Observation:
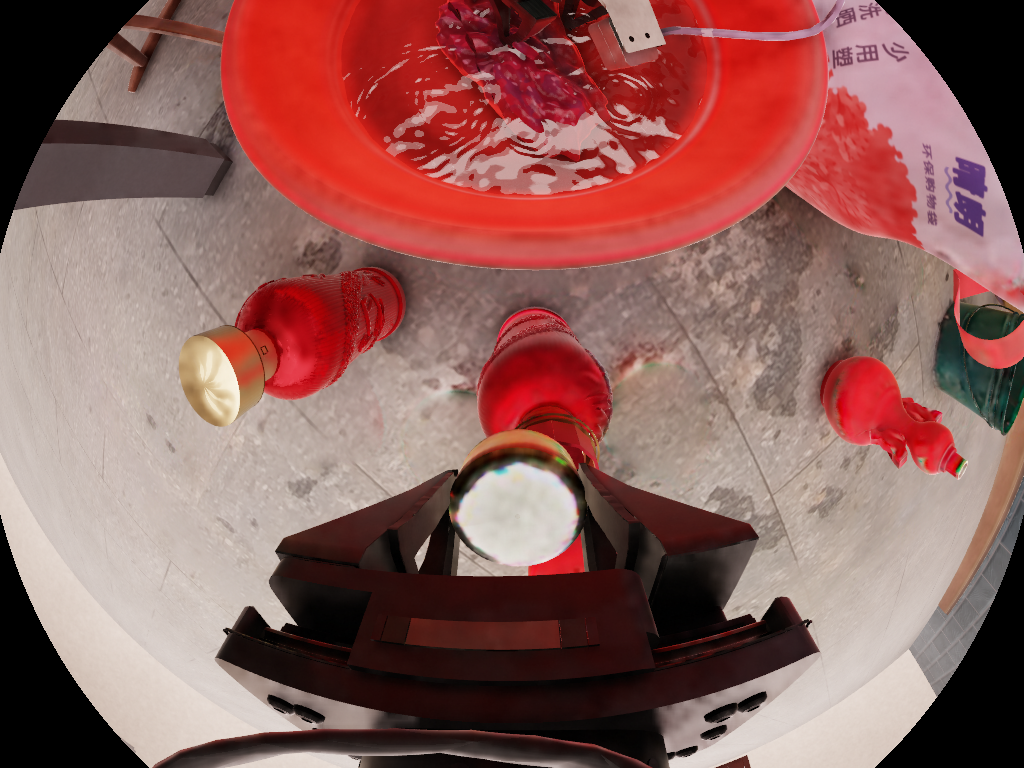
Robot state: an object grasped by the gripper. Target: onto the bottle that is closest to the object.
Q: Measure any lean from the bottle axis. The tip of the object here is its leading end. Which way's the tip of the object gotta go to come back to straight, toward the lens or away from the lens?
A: Toward

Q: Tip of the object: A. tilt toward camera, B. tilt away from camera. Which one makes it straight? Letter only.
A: A

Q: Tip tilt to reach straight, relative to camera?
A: 12° toward the camera.

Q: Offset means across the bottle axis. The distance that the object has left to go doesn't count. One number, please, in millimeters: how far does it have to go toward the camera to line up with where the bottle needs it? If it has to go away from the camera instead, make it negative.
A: -7.8 mm

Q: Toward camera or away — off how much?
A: 7.8 mm toward the camera.

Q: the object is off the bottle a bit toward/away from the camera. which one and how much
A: toward, 7.8 mm

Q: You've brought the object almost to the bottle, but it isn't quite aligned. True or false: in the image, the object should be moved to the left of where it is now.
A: False

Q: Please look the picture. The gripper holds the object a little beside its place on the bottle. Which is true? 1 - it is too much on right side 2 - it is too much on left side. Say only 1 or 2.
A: 2

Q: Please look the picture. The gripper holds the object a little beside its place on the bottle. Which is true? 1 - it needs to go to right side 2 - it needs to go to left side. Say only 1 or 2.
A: 1
